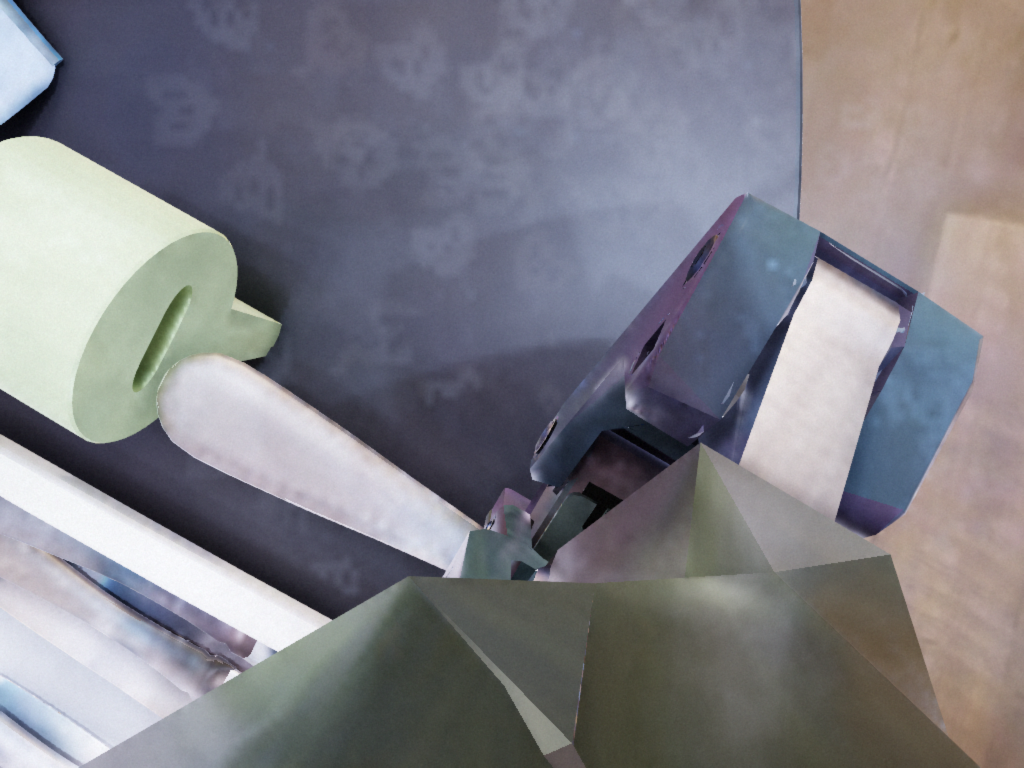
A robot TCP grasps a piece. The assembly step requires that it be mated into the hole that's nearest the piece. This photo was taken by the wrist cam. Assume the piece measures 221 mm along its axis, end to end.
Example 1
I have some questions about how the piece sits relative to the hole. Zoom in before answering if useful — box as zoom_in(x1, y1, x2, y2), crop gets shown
zoom_in(40, 120, 520, 600)
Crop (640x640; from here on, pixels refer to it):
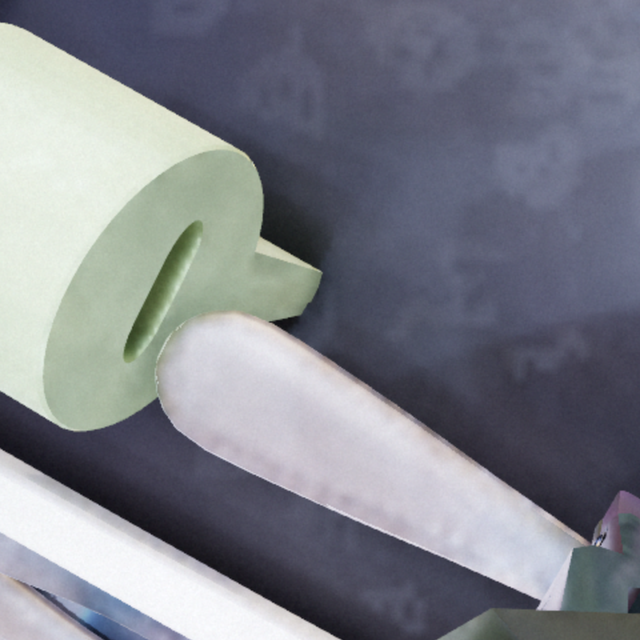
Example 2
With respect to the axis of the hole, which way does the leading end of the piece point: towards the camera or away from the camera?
Towards
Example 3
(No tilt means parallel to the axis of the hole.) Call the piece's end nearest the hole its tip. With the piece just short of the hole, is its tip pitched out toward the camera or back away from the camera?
Out toward the camera
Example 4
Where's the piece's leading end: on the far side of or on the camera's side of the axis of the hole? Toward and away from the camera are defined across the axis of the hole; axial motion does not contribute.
Far side
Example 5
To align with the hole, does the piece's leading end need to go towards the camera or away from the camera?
Towards
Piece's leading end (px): (164, 344)
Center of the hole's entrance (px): (163, 292)
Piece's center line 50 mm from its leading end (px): (463, 514)
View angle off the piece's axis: 74 degrees
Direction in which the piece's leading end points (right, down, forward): [-0.87, -0.50, -0.04]
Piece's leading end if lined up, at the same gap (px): (175, 299)
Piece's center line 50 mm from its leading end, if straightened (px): (456, 516)
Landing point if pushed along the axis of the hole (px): (152, 337)
